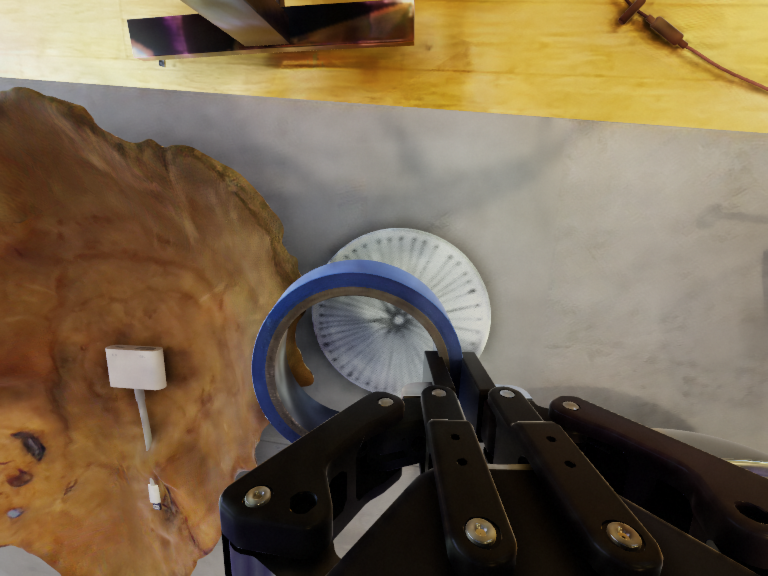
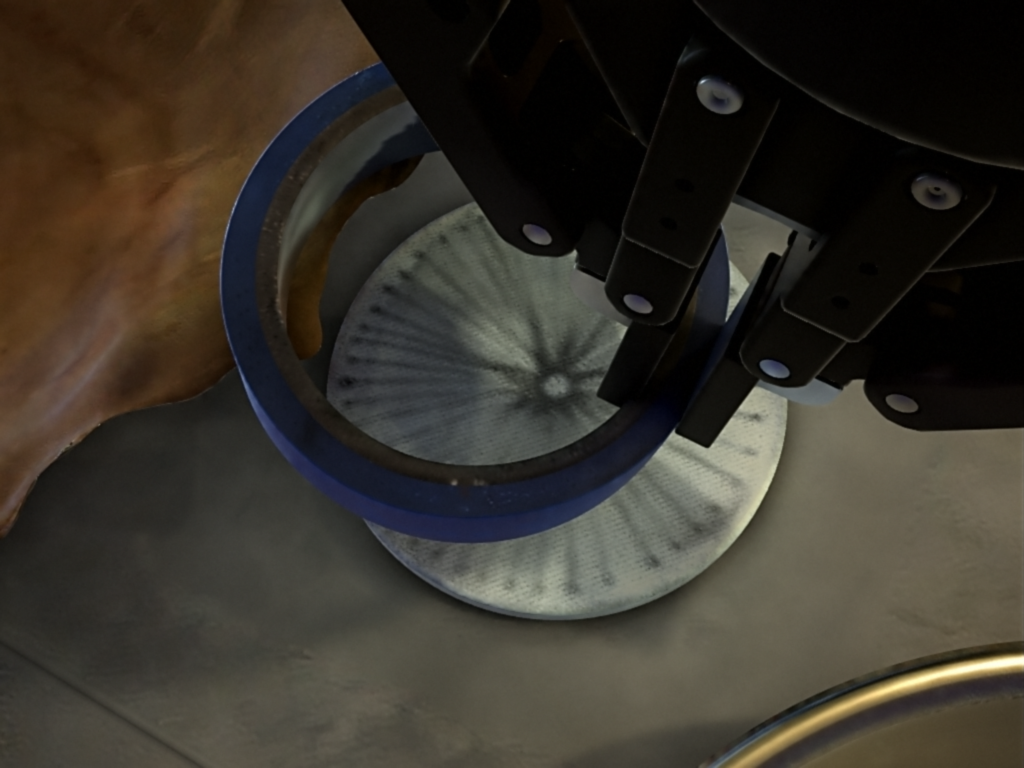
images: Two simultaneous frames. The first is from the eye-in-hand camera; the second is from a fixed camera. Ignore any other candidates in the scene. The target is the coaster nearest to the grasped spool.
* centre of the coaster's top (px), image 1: [398, 319]
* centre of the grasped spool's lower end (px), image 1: [359, 351]
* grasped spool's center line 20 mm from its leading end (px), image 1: [357, 372]
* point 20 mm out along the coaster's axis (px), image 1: [395, 333]
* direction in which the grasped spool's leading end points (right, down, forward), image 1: [0.00, -0.30, 0.95]
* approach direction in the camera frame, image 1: [0.12, -0.28, 0.95]
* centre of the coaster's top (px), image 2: [555, 384]
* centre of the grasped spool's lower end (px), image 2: [471, 313]
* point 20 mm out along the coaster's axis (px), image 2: [555, 349]
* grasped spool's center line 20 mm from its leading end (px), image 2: [476, 274]
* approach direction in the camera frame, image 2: [0.03, 0.38, 0.93]
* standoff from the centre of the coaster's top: 33.4 mm
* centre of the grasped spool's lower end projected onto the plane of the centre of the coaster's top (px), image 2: [480, 376]
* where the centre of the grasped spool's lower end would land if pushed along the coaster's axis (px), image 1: [370, 326]
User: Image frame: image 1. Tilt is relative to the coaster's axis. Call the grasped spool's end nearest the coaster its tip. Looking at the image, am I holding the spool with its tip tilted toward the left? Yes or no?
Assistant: Yes
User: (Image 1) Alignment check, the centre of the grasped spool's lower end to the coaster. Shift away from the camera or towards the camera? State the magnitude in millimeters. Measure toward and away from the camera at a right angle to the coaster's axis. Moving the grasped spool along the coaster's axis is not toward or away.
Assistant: towards, 9.5 mm
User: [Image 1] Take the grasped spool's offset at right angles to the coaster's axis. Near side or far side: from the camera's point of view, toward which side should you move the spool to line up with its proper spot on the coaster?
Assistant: Near side
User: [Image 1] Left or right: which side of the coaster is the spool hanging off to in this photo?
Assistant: left
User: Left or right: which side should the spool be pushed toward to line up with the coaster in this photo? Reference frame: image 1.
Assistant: right
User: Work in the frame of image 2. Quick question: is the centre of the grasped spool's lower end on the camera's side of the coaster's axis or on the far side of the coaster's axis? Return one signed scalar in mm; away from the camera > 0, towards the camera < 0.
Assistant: 3.4
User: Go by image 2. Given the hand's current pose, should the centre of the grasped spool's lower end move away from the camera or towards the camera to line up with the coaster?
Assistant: towards
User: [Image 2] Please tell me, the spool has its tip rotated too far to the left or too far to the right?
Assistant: Too far to the left.
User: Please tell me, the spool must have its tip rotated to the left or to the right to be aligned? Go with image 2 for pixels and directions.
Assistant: To the right.
